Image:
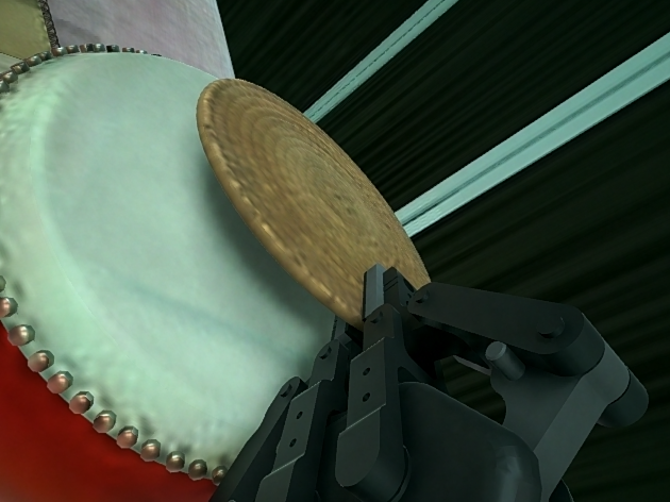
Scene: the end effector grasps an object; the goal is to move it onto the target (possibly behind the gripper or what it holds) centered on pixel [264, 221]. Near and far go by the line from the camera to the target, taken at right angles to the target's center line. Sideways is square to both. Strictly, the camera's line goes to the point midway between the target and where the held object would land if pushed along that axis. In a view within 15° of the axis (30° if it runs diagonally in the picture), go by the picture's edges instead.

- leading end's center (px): (330, 206)
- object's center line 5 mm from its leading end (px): (337, 199)
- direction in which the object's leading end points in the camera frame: [-0.73, 0.58, 0.37]
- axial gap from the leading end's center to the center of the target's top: 22.0 mm
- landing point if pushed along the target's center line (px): (299, 229)

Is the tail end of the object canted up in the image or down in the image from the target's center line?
up

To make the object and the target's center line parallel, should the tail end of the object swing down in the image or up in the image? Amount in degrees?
4 deg down

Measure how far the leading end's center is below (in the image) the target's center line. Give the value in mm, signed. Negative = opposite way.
13.4

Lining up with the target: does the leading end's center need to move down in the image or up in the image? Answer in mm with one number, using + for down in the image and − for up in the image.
-13.4

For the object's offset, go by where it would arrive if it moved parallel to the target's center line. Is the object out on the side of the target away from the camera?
Yes

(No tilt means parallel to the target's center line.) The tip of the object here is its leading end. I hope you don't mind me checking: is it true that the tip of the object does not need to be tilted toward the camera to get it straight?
Yes
